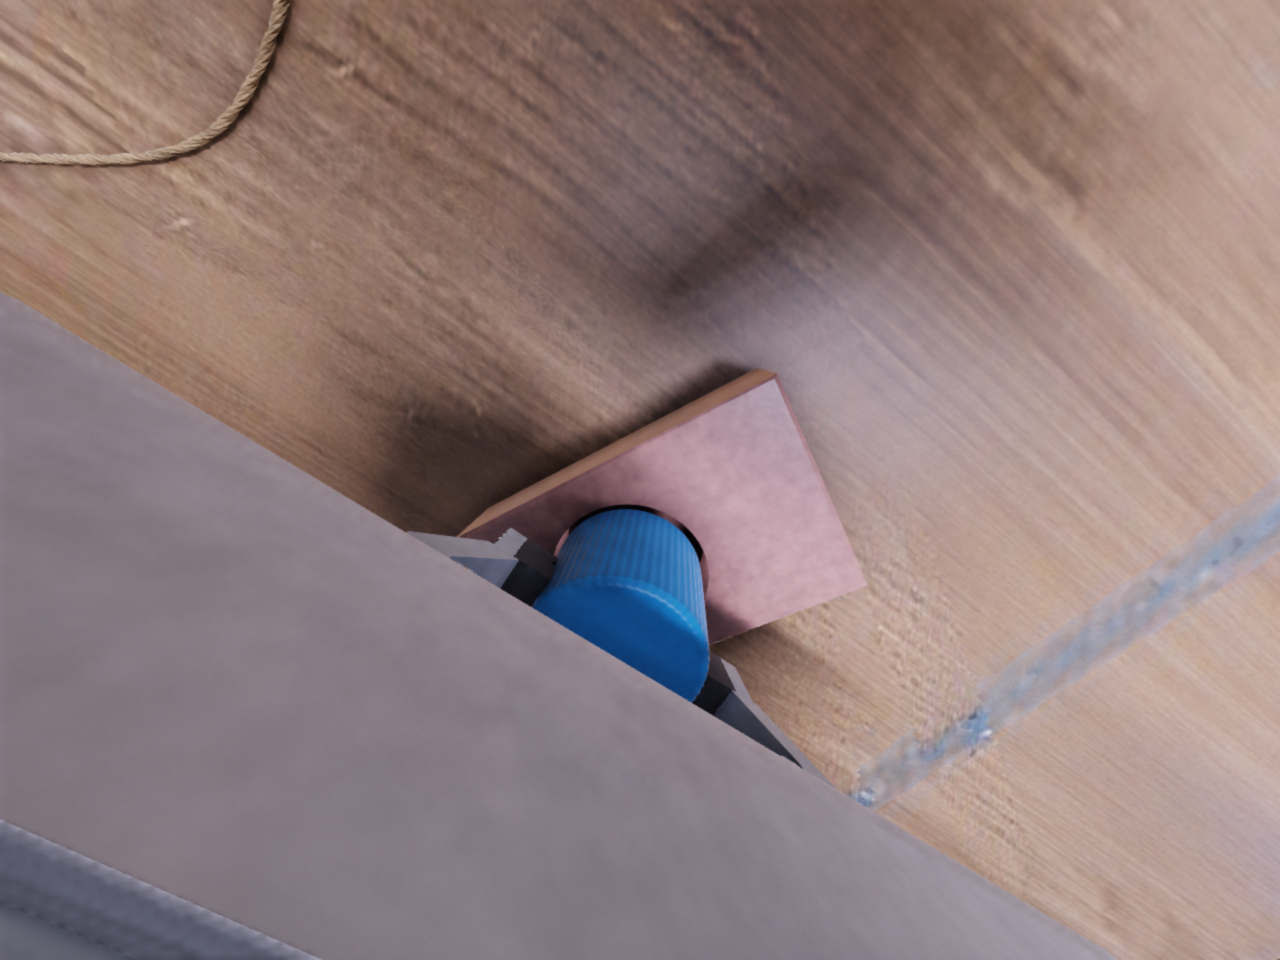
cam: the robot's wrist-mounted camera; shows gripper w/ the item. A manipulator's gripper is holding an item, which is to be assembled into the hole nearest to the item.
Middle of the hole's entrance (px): [629, 577]
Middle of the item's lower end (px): [628, 575]
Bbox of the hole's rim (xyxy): [552, 504, 708, 641]
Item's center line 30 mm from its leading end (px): [614, 650]
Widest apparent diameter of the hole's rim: 157 px
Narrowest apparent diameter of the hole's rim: 136 px
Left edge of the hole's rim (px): [552, 563]
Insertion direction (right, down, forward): [0.07, -0.32, 0.95]
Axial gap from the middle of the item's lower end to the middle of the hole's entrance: 2 mm
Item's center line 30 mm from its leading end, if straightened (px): [615, 650]
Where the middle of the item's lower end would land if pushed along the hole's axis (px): [629, 571]
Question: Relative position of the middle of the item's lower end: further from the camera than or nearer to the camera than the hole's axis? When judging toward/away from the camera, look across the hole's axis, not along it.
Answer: Nearer
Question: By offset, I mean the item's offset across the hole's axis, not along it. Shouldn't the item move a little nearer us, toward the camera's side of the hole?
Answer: No
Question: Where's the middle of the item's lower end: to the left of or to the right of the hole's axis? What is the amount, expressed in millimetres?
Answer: 0 mm
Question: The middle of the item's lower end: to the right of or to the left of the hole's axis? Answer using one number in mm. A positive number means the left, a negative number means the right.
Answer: 0
